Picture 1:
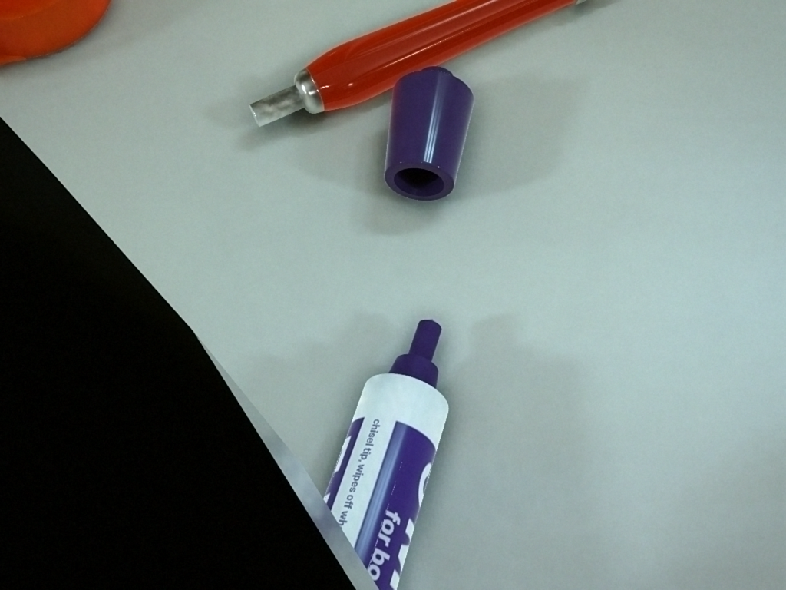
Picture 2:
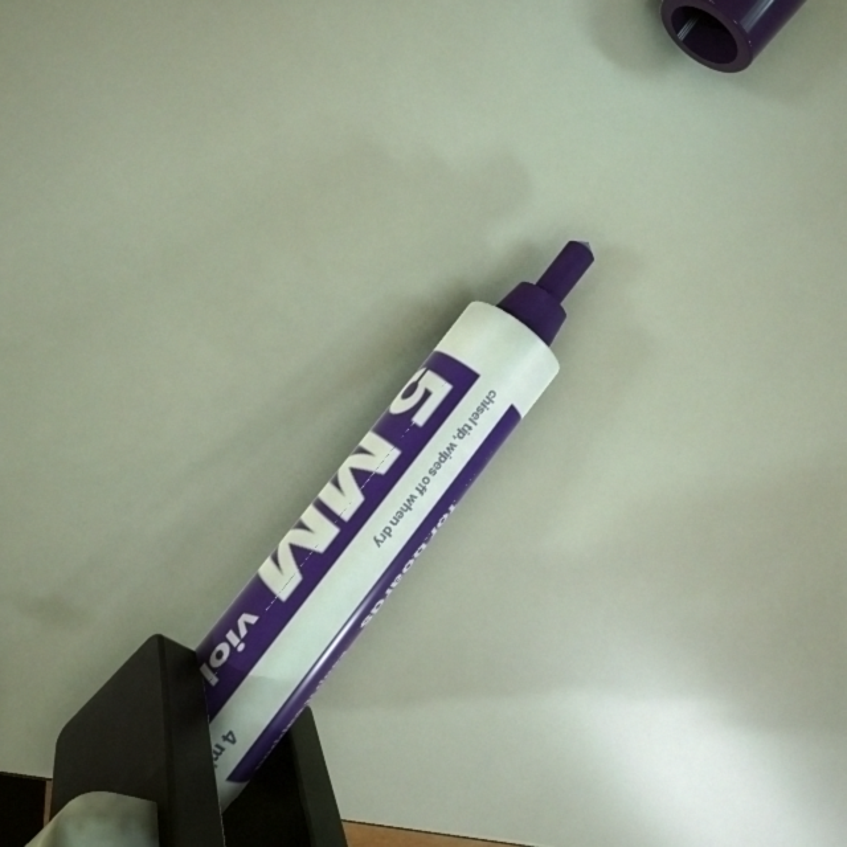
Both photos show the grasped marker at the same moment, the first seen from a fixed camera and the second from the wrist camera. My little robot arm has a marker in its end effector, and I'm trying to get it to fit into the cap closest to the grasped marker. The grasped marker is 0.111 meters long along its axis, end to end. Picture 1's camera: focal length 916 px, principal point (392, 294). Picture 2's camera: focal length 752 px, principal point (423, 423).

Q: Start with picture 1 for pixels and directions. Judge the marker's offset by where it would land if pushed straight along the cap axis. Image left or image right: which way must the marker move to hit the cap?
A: Image left
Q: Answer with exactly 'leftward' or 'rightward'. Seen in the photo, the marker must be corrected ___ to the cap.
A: leftward
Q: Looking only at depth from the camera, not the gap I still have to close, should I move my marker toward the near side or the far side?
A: Toward the near side.
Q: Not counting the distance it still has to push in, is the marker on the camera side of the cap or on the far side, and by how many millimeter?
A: On the far side, 1.0 mm.
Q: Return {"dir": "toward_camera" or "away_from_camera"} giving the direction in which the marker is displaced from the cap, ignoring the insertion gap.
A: {"dir": "away_from_camera"}
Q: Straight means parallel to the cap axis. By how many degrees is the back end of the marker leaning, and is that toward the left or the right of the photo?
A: 8°, toward the left.
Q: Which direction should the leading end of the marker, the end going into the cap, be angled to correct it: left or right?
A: left
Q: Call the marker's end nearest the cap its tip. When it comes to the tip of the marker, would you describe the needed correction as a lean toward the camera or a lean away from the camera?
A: Toward
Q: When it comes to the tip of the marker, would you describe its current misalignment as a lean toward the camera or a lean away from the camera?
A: Away
